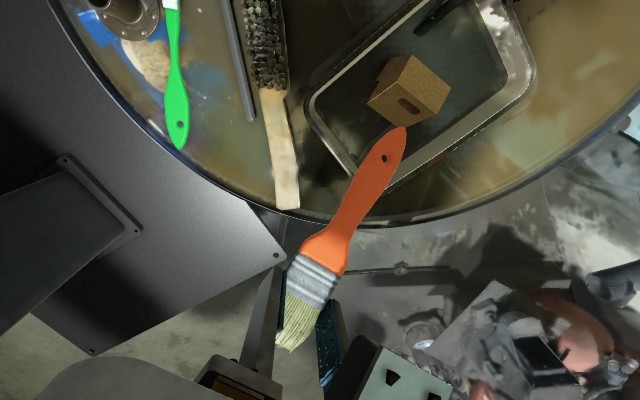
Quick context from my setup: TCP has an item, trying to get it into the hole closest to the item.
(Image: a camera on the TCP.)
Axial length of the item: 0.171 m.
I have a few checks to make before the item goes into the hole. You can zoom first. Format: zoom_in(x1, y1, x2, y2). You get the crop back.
zoom_in(320, 60, 460, 200)
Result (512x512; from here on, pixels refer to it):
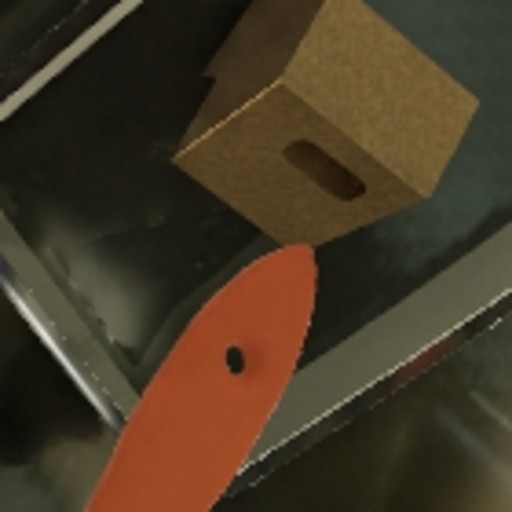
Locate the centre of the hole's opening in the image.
(324, 171)
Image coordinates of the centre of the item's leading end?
(302, 248)
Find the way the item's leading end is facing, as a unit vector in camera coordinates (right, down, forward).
[0.53, -0.84, 0.10]
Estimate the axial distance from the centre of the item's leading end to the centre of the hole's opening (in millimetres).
17.9 mm
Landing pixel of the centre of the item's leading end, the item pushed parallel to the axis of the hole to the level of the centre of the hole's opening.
(343, 174)
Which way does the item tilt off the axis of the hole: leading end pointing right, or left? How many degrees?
right, 2°
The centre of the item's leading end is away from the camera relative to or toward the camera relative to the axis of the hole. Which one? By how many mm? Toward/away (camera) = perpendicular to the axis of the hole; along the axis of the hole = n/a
toward, 1.9 mm
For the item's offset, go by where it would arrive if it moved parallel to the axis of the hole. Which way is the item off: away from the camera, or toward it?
toward
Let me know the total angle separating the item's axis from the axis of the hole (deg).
3°
